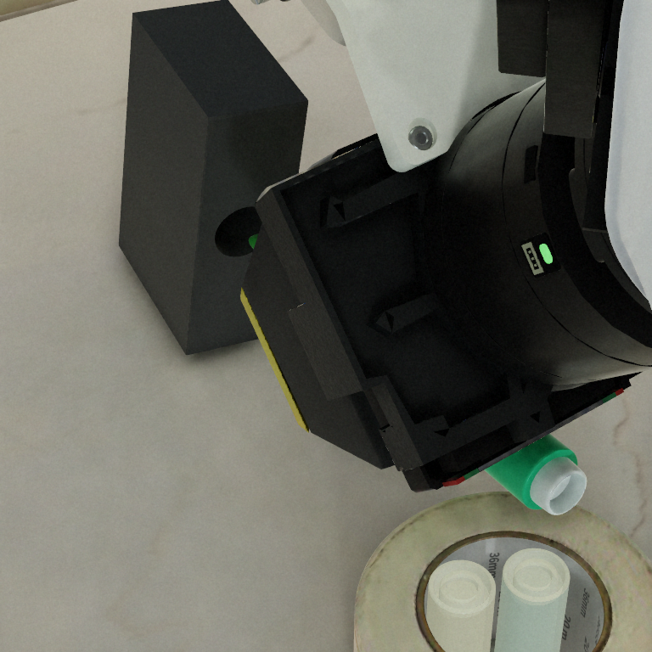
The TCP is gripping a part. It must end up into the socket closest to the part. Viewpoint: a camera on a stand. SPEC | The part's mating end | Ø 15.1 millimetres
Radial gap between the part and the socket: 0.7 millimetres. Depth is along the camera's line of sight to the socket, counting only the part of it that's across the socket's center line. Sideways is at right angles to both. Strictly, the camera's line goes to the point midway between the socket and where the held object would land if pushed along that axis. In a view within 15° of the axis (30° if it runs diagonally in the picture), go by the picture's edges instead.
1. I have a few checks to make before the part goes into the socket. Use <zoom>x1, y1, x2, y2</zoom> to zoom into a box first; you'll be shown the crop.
<zoom>170, 130, 310, 270</zoom>
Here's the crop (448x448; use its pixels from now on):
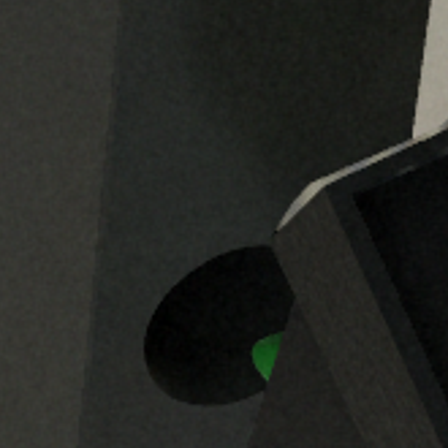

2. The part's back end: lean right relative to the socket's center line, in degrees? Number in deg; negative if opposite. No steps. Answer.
11

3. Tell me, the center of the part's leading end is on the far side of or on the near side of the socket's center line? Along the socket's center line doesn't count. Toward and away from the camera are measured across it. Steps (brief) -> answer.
Leading end at (271, 339), socket at (235, 326)
Gap along the axis ≈ 6.4 mm
Pushed straight in, it lands at (239, 294)
Its miss has a component of 24.1 px to the near side
Scale that way ≈ 8.5 px/mm
Offset = 24.1 / 8.5 = 2.8 mm
Final answer: near side

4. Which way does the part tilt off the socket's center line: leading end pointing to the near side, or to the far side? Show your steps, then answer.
Leading end at (271, 339)
10 mm back along its center line: (338, 394)
If it were straight, that would be at (322, 412)
The difference has a component of 3.7 px to the near side
At about 8.5 px/mm, that's 3.7 / 8.5 = 0.4 mm
Its back end leans asin(0.4 / 10) = 2° that way, so its leading end points to the far side
Final answer: far side
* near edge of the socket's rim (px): (194, 267)
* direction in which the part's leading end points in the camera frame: [-0.57, -0.48, 0.67]
